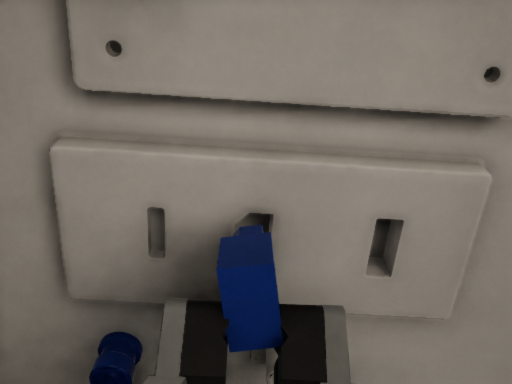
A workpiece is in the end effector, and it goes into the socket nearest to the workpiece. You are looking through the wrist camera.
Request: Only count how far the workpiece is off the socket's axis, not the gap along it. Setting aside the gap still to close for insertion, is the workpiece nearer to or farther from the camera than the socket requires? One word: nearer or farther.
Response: nearer
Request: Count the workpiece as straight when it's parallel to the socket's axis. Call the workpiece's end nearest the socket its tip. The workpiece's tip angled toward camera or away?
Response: away
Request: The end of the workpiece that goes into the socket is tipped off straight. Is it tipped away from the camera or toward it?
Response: away
